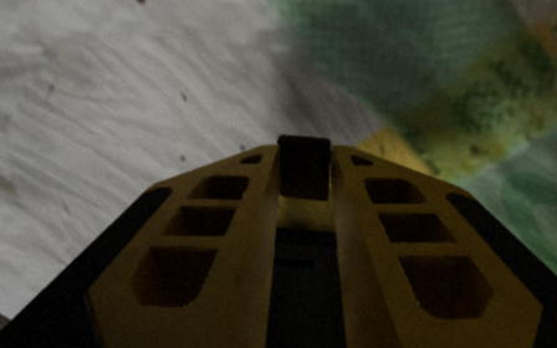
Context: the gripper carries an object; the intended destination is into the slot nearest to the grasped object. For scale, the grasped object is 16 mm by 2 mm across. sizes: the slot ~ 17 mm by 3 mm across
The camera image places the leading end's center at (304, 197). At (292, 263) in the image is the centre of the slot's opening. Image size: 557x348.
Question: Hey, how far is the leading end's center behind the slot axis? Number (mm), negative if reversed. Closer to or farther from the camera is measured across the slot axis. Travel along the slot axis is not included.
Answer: 4.4
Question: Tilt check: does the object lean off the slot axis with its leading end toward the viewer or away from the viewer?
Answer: toward
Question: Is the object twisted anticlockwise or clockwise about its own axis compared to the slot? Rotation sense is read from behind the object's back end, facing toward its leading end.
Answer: clockwise
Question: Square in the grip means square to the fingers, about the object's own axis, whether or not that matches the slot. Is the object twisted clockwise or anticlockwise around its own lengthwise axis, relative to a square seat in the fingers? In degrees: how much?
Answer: clockwise, 7°
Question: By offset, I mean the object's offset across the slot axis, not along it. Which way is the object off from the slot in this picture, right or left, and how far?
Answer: Right, 4.5 mm
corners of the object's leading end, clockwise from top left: (280, 192), (328, 197), (328, 202), (279, 196)
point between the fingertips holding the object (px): (304, 157)
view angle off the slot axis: 27°
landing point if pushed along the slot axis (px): (303, 250)
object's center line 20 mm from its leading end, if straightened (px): (304, 153)
